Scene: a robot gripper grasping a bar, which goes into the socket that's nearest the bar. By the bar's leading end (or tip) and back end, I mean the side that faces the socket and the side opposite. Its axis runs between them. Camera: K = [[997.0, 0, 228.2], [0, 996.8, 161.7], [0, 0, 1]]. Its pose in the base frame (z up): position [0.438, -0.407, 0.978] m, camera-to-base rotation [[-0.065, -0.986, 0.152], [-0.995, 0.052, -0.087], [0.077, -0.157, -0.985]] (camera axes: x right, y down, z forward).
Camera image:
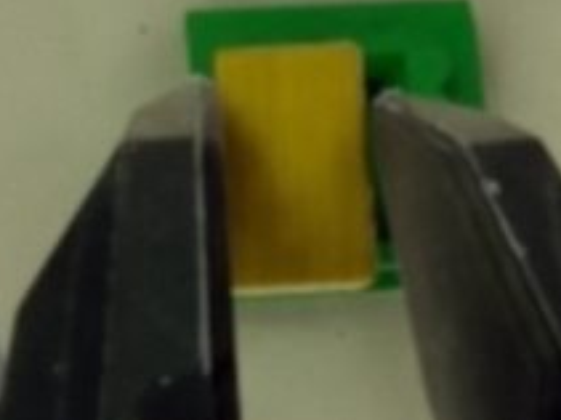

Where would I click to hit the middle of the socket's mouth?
[355, 147]
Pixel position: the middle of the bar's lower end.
[287, 183]
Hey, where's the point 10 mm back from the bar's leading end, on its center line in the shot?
[291, 169]
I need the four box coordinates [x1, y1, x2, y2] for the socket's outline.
[285, 50, 425, 248]
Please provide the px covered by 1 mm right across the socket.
6.9
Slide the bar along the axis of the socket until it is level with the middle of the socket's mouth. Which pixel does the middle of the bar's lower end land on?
[266, 203]
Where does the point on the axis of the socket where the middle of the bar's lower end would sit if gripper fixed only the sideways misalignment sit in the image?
[389, 118]
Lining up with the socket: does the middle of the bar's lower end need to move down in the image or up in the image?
up
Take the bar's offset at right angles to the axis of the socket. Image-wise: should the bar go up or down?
Up
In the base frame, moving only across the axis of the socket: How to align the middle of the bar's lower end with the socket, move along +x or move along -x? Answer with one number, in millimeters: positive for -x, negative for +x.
-7
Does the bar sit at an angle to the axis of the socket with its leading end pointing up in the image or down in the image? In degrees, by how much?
down, 1°
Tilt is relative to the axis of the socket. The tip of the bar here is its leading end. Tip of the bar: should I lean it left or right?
Left.
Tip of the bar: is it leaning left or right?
Right.
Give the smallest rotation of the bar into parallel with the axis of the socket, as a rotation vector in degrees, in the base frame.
[5, -1, 0]
